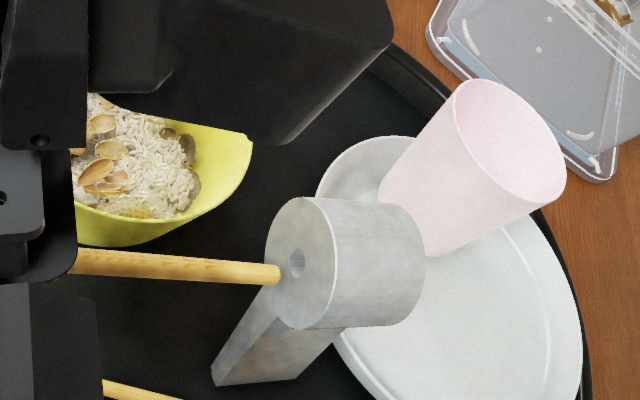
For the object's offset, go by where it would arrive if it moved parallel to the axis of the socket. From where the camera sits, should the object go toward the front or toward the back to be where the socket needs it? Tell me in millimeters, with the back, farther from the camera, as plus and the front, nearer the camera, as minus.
+2.5 mm

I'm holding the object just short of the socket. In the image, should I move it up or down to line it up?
up

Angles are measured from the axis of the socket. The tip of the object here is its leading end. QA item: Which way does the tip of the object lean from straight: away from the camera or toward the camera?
The tip leans 5° away from the camera.

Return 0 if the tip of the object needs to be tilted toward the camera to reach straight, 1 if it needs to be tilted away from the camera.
0

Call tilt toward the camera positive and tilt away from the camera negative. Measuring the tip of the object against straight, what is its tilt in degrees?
-5°

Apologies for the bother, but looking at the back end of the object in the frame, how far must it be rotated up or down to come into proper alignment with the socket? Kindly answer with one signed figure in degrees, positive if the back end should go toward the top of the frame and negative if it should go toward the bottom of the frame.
-4°

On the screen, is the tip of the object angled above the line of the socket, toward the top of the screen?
No

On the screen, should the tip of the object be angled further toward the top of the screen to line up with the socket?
Yes
